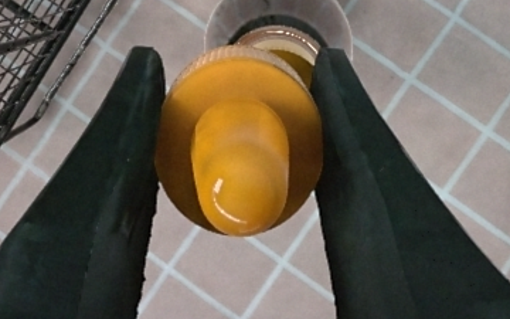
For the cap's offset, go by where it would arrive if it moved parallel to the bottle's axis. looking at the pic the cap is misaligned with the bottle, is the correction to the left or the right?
to the right
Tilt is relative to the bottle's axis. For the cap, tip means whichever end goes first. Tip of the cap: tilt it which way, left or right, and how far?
4° to the right
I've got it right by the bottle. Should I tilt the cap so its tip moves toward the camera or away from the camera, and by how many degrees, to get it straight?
Tip toward the camera, 7°
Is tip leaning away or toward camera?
away
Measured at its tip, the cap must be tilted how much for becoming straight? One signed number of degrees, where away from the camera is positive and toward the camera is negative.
-7°
